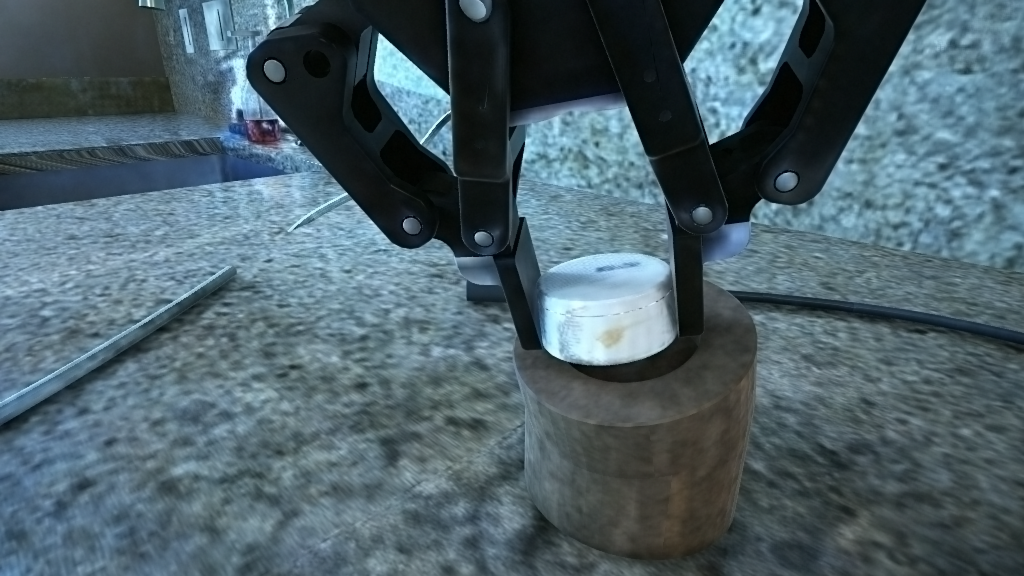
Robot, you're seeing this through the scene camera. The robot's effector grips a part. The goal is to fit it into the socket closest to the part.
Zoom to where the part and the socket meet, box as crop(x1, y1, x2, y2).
crop(470, 210, 800, 540)
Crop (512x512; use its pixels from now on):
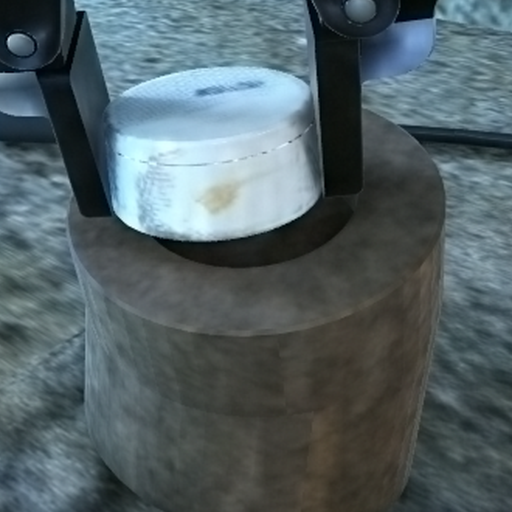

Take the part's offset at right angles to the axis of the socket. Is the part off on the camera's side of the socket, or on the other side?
the camera's side

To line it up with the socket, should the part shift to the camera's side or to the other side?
the other side

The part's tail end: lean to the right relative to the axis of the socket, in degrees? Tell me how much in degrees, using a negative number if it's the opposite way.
1.3

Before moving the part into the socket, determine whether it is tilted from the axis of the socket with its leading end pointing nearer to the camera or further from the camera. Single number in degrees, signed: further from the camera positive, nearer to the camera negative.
-12.9

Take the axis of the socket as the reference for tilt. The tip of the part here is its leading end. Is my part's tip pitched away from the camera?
No.

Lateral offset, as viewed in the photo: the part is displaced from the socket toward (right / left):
Left

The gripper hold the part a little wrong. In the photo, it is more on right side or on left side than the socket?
Left side
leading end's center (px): (215, 189)
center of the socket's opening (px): (245, 191)
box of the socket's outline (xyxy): [139, 128, 358, 267]
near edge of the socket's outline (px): (257, 267)
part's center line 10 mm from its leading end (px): (209, 143)
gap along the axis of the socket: 4.9 mm
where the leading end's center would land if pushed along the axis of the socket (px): (218, 208)
